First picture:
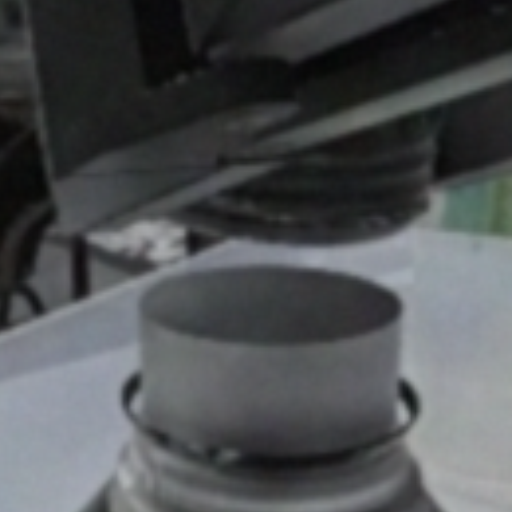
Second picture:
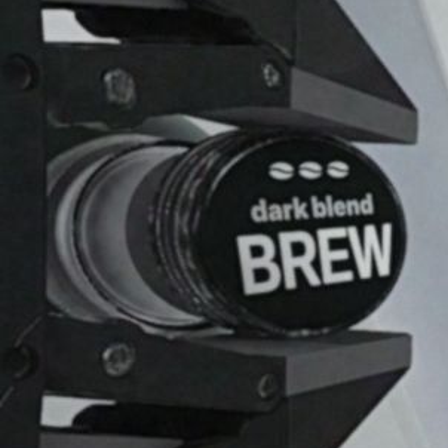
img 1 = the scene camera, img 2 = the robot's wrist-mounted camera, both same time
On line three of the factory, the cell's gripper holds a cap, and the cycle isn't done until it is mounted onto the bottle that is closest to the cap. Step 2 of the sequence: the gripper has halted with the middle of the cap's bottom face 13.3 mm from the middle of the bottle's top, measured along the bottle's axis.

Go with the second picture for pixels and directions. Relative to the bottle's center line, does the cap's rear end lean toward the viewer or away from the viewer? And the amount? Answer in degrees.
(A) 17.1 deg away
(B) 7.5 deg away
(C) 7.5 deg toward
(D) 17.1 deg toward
C

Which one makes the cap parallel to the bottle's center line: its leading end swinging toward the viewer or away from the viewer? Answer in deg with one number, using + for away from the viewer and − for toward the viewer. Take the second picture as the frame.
-7.5
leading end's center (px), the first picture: [266, 200]
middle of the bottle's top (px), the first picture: [267, 300]
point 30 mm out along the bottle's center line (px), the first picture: [267, 67]
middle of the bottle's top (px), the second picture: [225, 234]
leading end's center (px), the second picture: [266, 232]
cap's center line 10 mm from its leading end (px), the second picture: [292, 233]
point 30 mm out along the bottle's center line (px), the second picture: [322, 229]
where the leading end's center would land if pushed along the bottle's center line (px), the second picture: [225, 234]
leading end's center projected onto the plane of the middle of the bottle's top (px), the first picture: [266, 300]

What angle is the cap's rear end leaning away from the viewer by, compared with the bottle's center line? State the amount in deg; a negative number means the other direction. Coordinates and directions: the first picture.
-3.9

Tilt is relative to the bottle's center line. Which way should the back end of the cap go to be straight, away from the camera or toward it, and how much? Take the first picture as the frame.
Away from the camera, 3.9 degrees.

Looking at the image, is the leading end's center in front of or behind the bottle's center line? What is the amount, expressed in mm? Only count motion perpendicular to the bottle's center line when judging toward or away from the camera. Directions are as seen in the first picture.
0.0 mm
